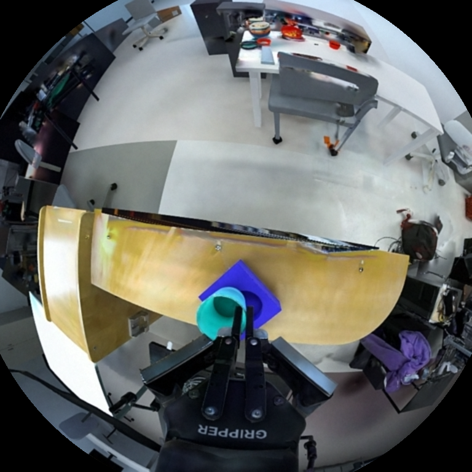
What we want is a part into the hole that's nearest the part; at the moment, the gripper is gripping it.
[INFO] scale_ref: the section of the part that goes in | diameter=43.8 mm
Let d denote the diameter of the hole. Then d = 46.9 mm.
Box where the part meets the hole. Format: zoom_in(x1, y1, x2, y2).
zoom_in(180, 230, 300, 350)
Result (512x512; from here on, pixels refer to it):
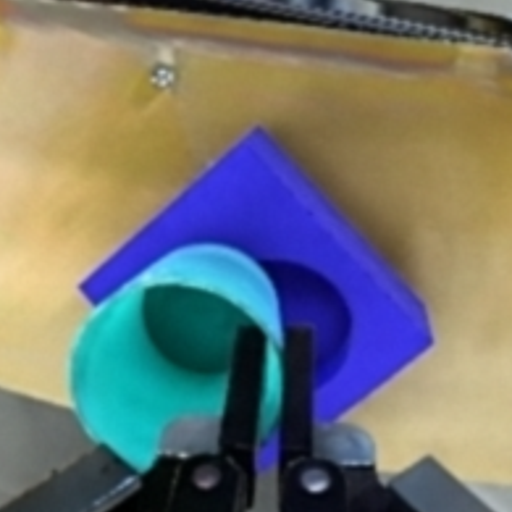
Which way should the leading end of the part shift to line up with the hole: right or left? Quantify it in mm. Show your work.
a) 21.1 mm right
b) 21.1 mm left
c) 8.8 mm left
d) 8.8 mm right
Leading end at (208, 310), hole at (275, 332)
Gap along the axis ≈ 3.6 mm
Pushed straight in, it lands at (210, 306)
Its miss has a component of 69.8 px left
Scale that way ≈ 3.31 px/mm
Offset = 69.8 / 3.31 = 21.1 mm
Answer: a
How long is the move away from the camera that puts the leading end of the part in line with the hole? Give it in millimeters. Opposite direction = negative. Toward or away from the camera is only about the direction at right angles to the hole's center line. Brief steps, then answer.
Leading end at (208, 310), hole at (275, 332)
Gap along the axis ≈ 3.6 mm
Pushed straight in, it lands at (210, 306)
Its miss has a component of 0.8 px closer to the camera
Scale that way ≈ 3.0 px/mm
Offset = 0.8 / 3.0 = 0.3 mm
Answer: 0.3
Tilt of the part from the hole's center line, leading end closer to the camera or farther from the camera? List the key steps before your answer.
Leading end at (208, 310)
50 mm back along its center line: (179, 360)
If it were straight, that would be at (170, 380)
The difference has a component of 21.9 px closer to the camera
At about 3.62 px/mm, that's 21.9 / 3.62 = 6.0 mm
Its tail end leans asin(6.0 / 50) = 7° that way, so its leading end points farther from the camera
Answer: farther
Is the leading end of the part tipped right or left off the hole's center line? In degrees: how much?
0 deg
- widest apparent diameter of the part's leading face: 139 px
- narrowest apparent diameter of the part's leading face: 132 px
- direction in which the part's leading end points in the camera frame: [0.10, 0.12, 0.99]
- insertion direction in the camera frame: [0.15, 0.01, 0.99]
